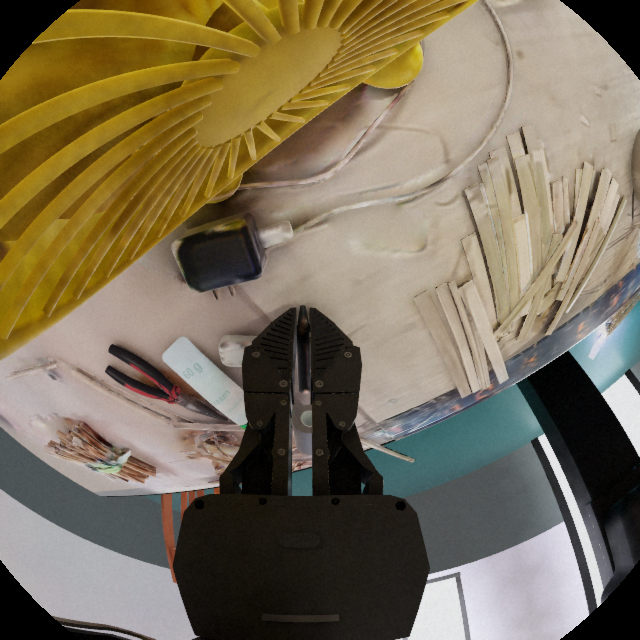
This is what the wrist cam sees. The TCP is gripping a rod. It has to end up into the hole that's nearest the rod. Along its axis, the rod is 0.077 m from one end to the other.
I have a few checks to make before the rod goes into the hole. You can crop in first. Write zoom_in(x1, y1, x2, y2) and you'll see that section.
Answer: zoom_in(240, 360, 350, 470)
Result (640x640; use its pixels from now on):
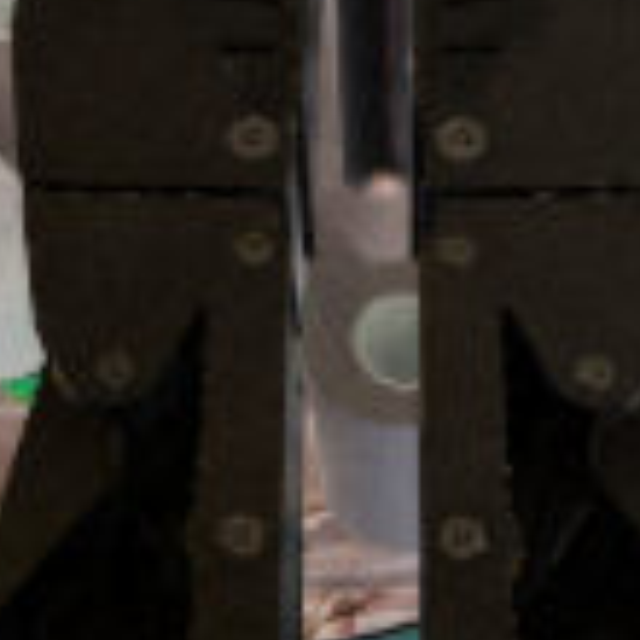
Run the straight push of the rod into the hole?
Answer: No. Tilt the rod's back end 11 deg toward the viewer, pivoting on its leading end. Move the rod 3.2 mm to the right and 8.6 mm toward the viewer. Then push it straight in.
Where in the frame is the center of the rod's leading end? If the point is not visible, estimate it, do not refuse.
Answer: (374, 178)
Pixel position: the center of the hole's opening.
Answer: (405, 340)
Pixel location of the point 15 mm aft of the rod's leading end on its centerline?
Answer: (372, 96)
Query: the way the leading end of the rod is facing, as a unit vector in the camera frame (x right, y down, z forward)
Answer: [-0.01, 0.91, 0.42]
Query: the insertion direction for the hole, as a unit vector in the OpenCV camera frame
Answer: [0.00, 0.81, 0.59]
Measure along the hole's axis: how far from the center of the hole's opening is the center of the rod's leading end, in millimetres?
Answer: 30.3 mm
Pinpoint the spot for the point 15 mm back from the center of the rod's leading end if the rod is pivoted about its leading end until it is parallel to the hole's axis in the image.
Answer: (370, 110)
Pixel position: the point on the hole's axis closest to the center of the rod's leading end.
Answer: (399, 223)
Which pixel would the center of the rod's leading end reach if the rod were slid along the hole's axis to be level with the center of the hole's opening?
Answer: (382, 297)
